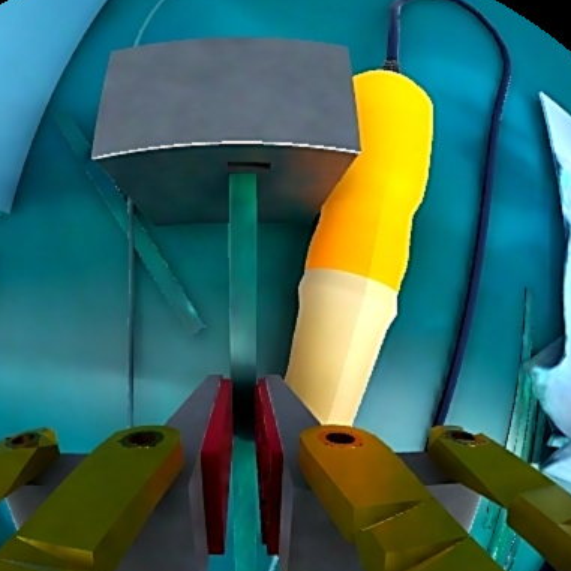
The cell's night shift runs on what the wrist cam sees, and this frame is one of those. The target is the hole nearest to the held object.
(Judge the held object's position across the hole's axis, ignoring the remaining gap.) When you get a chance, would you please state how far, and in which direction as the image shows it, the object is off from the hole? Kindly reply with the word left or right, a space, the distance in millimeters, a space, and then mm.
left 1.8 mm
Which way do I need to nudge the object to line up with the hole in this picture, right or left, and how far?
Right, 1.8 mm
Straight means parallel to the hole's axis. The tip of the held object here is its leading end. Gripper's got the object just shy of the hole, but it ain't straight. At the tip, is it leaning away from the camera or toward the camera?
Toward
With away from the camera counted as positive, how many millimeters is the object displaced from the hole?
3.6 mm
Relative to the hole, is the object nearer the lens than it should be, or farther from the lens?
Farther
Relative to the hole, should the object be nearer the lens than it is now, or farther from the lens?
Nearer
